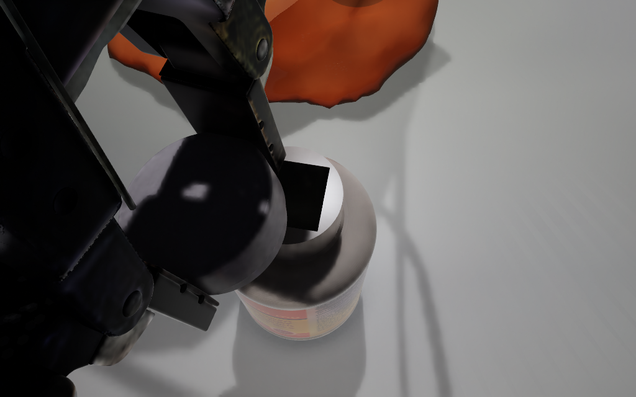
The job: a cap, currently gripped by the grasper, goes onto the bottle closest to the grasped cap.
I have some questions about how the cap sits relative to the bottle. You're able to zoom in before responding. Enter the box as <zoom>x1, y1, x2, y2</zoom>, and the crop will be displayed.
<zoom>50, 27, 420, 397</zoom>
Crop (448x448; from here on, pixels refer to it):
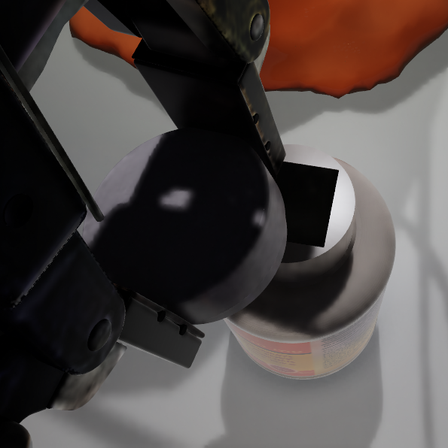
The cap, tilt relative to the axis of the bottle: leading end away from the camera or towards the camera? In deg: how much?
Towards, 7.0°
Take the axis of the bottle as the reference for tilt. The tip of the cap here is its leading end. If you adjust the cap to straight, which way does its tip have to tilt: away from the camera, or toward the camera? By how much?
Away from the camera, 7.0 degrees
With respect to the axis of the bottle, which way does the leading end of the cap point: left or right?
Right
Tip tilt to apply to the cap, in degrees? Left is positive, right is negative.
+12.0°
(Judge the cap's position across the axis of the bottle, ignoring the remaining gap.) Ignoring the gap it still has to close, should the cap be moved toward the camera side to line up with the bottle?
No
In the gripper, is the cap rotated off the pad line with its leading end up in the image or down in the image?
Down
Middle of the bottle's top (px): (288, 200)
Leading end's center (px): (207, 243)
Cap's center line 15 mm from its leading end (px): (175, 212)
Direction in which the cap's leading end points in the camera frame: [0.24, 0.46, 0.85]
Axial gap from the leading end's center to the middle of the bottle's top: 7 mm
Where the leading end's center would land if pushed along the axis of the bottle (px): (213, 255)
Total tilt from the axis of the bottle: 13.9°
